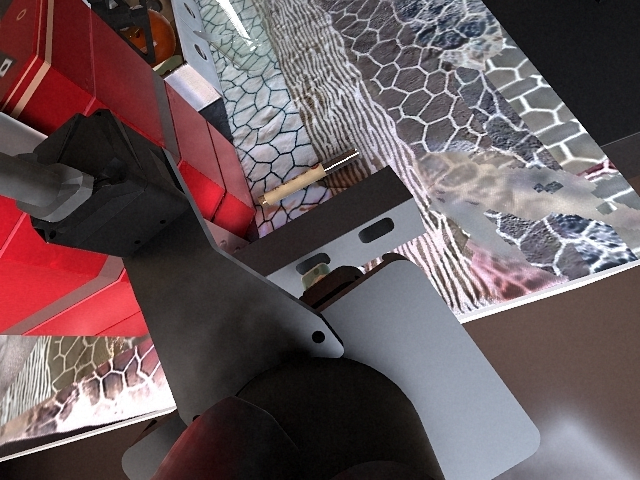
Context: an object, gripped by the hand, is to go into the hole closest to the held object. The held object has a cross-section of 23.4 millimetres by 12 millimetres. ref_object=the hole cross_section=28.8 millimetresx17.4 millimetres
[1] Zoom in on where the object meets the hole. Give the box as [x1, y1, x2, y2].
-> [270, 210, 370, 310]
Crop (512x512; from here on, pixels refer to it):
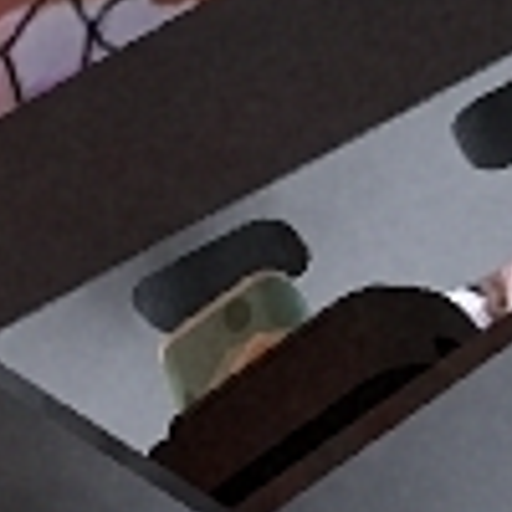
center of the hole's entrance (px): (221, 278)
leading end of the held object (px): (230, 325)
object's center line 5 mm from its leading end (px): (238, 345)
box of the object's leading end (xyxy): [157, 268, 303, 380]
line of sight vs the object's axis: 39.6°
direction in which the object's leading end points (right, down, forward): [-0.24, -0.51, 0.83]
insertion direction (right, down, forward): [-0.22, -0.68, 0.70]
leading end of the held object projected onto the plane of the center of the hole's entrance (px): (212, 259)

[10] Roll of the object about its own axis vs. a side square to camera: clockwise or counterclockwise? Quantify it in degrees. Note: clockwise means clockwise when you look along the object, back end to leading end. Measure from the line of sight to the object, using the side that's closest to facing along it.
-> counterclockwise, 18.8°

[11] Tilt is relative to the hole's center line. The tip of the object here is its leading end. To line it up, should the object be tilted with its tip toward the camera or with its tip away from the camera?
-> Tilt it 11.7° with its tip toward the camera.

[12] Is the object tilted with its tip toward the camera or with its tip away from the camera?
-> It's tilted 11.7° with its tip away from the camera.

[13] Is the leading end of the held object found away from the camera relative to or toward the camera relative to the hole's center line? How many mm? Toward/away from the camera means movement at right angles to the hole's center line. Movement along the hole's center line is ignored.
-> toward, 5.0 mm

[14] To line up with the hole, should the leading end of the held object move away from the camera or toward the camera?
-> away

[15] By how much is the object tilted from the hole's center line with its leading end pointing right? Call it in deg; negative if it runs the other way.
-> -3.5

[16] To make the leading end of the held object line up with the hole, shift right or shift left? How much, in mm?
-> right, 0.6 mm
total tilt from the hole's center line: 12.2°
